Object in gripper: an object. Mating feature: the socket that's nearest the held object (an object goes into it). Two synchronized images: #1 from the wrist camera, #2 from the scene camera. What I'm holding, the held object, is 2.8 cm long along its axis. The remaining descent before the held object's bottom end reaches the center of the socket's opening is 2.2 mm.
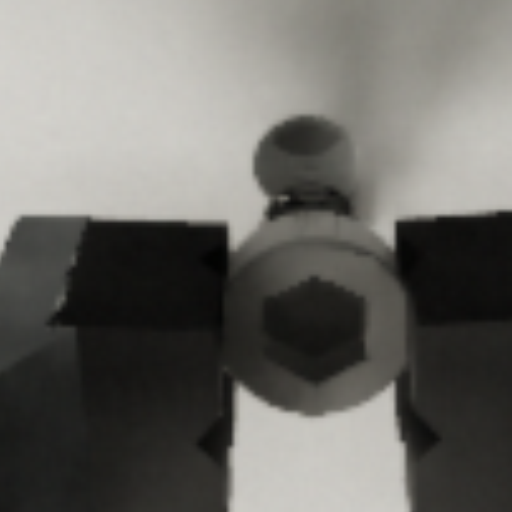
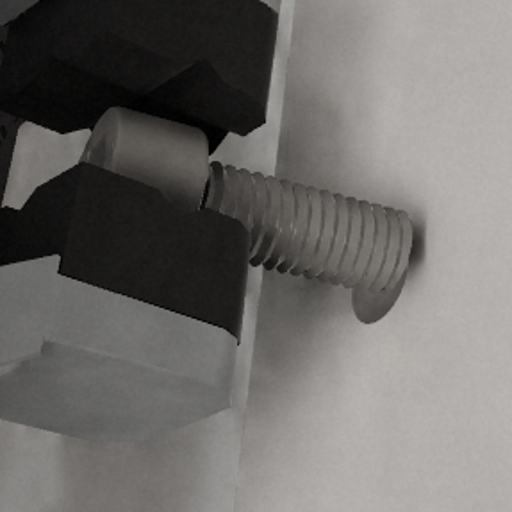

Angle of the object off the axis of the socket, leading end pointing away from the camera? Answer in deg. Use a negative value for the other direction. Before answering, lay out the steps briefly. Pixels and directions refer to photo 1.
Leading end at (309, 226)
20 mm back along its center line: (313, 294)
If it were straight, that would be at (313, 337)
The difference has a component of 41.5 px towards the camera
At about 11.78 px/mm, that's 41.5 / 11.78 = 3.5 mm
Its back end leans asin(3.5 / 20) = 10° that way, so its leading end points away from the camera
Answer: 10

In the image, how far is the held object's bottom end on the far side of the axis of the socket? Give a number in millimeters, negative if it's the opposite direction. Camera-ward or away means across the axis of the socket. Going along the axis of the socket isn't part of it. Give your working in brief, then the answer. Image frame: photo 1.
Photo 1: leading end at (309, 226), socket at (306, 164)
Photo 2: leading end at (392, 253), socket at (378, 277)
Let g be the gap along the axis, d the offset away from photo 1's camera, and s the offset to the right in photo 1
s ≈ 0.0 mm
In photo 1 it looks 5.5 mm out along the axis: 0.37 g + 0.93 d = 5.5
In photo 2 it looks -0.4 mm out along the axis: 0.86 g - 0.45 d + 0.25 s = -0.4
Solving: g = 2.2 mm, d = 5.0 mm
Answer: 5.0
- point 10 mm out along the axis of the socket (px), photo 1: (308, 209)
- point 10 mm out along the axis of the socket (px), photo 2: (290, 247)
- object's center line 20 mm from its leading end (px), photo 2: (184, 201)
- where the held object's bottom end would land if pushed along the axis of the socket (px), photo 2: (410, 259)
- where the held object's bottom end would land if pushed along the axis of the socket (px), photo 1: (309, 216)

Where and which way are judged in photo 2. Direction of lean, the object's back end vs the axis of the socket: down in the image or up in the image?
down

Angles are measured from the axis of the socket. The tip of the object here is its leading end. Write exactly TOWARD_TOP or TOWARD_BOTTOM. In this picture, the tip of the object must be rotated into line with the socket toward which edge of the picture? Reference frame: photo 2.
TOWARD_BOTTOM
